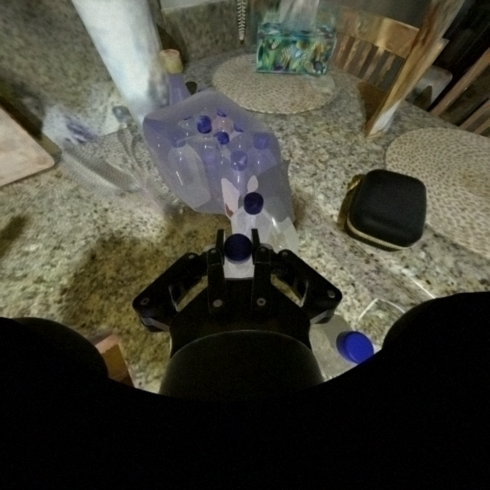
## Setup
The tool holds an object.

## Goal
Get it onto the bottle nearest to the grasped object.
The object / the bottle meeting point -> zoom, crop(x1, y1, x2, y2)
crop(160, 200, 260, 300)
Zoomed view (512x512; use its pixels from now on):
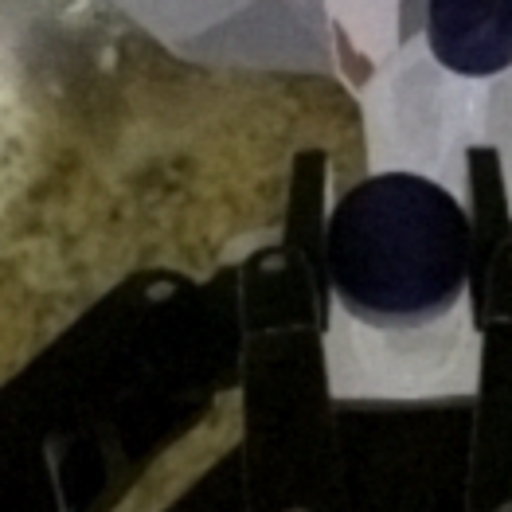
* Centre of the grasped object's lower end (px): [398, 264]
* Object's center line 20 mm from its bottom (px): [396, 236]
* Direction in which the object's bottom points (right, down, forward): [-0.02, 0.32, 0.95]
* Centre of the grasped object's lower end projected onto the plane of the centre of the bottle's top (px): [400, 304]
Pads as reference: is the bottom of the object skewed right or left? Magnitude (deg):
Right, 1°
